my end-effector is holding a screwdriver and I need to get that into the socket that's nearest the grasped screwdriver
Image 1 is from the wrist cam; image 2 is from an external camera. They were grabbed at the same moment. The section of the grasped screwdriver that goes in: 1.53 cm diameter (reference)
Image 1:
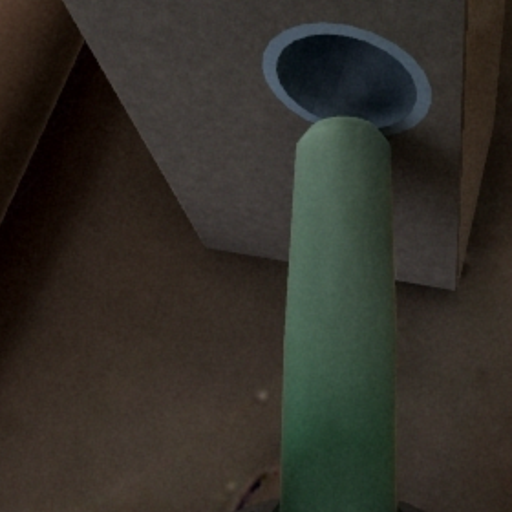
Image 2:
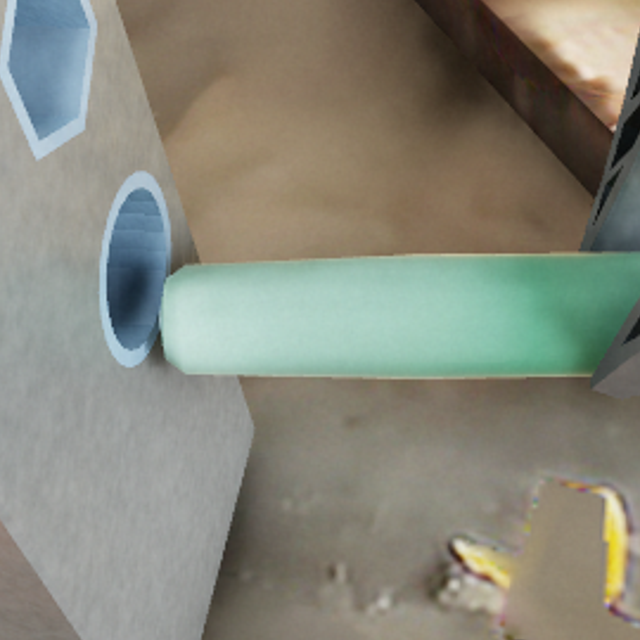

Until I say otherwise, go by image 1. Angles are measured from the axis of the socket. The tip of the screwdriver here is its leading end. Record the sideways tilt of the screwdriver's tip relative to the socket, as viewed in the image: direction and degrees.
Left, 13.7°
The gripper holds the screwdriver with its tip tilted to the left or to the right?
The tip is tilted to the left.
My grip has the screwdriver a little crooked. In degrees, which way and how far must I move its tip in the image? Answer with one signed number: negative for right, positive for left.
-13.7°
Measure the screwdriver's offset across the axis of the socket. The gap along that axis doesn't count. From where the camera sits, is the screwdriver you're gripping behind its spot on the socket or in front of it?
Behind
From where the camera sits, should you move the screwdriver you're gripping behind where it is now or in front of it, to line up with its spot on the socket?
In front
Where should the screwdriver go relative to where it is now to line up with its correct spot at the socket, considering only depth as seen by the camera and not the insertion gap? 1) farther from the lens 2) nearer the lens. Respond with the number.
2
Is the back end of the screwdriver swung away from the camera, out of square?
Yes
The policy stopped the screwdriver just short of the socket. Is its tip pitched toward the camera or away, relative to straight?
Its tip is pitched toward the camera.
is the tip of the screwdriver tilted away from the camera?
no
